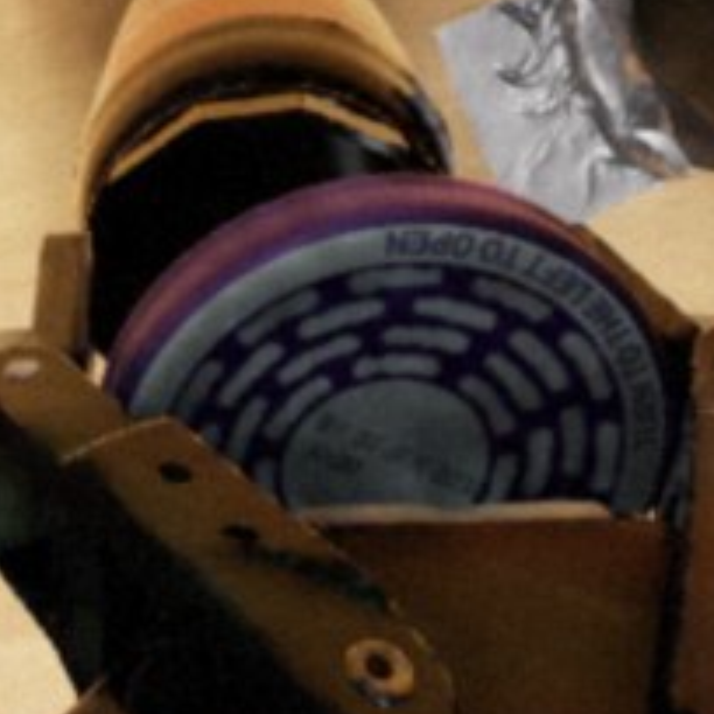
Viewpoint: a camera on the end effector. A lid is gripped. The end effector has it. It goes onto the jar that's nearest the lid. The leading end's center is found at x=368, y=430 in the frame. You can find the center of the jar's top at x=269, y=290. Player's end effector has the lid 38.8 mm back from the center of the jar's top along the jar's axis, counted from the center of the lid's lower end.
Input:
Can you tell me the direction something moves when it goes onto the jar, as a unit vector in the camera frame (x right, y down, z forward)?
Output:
[0.10, -0.45, 0.89]
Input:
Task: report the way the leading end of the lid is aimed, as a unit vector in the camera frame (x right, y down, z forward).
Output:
[-0.01, -0.41, 0.91]
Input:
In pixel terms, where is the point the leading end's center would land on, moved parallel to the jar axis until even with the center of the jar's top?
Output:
x=336, y=282
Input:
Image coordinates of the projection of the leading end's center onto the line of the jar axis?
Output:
x=283, y=438
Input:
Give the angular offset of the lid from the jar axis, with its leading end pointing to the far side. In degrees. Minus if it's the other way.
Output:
1
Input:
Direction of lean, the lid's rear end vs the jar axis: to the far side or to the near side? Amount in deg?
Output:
1 deg to the near side
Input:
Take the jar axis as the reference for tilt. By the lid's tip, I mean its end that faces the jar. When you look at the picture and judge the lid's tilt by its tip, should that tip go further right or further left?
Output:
The tip should go further right.
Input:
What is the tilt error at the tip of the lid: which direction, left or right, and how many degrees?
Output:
Left, 7°
